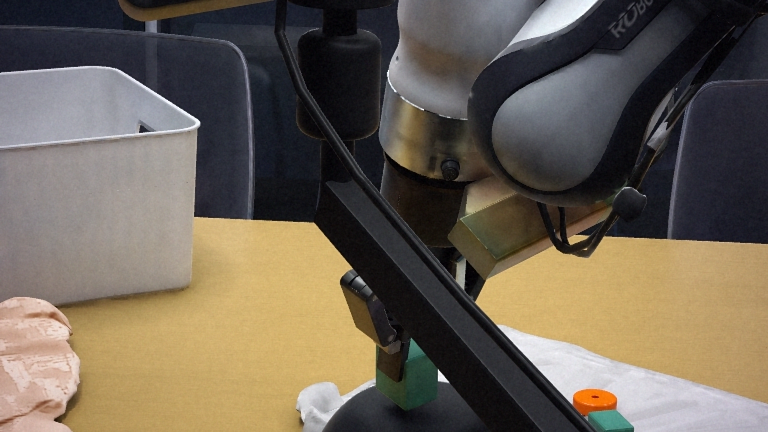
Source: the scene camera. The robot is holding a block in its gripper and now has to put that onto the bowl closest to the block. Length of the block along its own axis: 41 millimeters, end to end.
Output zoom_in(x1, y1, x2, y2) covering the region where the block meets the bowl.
zoom_in(270, 162, 540, 432)
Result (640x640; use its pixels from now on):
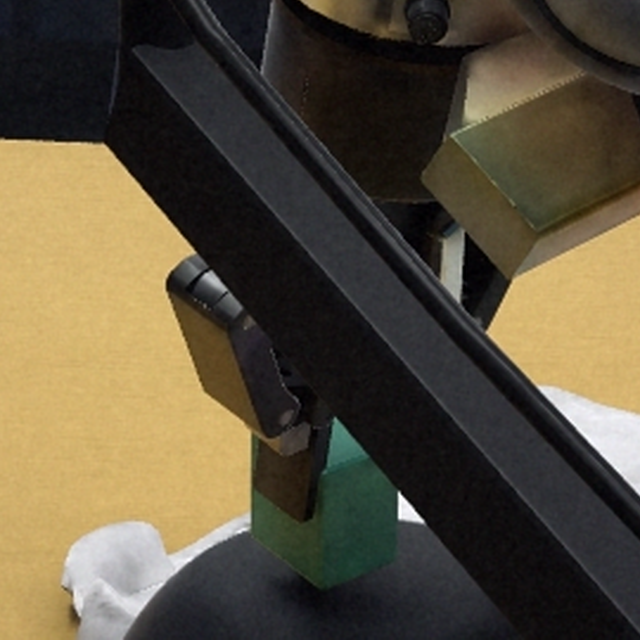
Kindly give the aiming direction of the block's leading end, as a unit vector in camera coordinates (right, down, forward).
[-0.01, 0.89, 0.46]
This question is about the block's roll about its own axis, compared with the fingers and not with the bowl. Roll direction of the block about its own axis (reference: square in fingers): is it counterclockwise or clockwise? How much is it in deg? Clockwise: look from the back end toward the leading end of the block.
clockwise, 8 degrees
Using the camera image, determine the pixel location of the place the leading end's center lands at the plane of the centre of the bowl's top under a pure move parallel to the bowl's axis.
(321, 589)
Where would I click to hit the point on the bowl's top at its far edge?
(362, 513)
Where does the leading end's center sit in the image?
(323, 550)
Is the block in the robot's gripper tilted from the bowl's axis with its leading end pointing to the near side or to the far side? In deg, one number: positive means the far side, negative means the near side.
10
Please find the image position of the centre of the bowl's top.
(361, 572)
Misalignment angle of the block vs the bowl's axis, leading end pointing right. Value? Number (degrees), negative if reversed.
1
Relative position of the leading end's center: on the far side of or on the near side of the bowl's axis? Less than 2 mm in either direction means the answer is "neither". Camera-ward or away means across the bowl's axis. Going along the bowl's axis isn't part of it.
near side
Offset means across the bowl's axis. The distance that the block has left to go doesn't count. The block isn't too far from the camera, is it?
No, it isn't.
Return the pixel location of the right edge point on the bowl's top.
(513, 577)
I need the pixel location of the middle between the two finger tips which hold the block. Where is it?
(326, 483)
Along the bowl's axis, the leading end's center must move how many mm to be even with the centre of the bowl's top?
12.7 mm
